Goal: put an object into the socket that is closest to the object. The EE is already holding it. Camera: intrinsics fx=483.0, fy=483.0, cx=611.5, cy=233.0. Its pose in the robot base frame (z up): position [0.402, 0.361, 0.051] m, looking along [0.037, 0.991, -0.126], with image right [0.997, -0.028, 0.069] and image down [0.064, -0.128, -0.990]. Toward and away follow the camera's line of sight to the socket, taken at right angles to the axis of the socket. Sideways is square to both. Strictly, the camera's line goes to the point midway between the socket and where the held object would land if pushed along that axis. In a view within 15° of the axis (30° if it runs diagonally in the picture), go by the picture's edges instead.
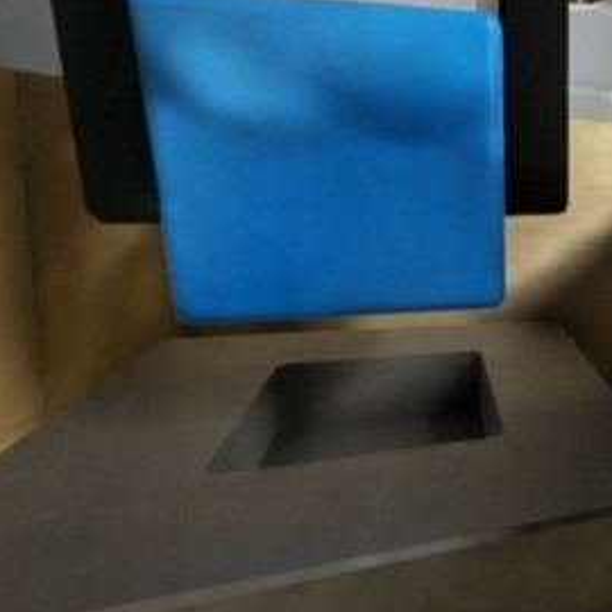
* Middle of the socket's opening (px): x=379, y=395
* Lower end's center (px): x=381, y=280
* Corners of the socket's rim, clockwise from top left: x=278, y=364, x=480, y=350, x=506, y=435, x=198, y=476
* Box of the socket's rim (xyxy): [198, 350, 506, 476]
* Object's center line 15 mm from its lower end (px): x=373, y=157
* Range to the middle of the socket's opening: 7.7 cm
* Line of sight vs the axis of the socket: 65°
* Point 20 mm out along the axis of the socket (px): x=380, y=253
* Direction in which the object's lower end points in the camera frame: [-0.03, 0.98, 0.19]
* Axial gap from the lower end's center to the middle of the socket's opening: 17.6 mm
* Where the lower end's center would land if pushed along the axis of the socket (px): x=380, y=413

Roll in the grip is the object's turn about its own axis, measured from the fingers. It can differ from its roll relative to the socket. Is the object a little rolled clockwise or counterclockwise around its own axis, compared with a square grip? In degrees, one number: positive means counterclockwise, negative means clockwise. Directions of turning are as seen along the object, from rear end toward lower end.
-7

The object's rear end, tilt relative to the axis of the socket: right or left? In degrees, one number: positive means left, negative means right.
4

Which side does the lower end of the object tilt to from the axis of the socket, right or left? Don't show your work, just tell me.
Right

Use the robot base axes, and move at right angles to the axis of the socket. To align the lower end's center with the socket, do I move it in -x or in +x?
-x

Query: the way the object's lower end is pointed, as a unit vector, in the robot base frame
[0.04, 0.06, -1.00]

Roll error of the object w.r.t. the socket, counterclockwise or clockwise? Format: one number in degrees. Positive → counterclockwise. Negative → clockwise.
-7

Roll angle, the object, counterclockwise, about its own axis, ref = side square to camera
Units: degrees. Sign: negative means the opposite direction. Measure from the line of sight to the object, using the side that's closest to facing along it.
-12

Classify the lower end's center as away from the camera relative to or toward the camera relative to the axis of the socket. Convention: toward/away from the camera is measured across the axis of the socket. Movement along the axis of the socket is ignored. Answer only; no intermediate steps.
Toward

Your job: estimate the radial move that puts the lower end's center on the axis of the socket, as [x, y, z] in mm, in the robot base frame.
[-2.3, 4.8, 0.0]

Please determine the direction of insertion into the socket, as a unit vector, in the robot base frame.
[0.00, 0.00, -1.00]

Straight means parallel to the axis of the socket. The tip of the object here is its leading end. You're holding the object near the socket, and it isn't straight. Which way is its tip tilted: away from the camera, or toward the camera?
away
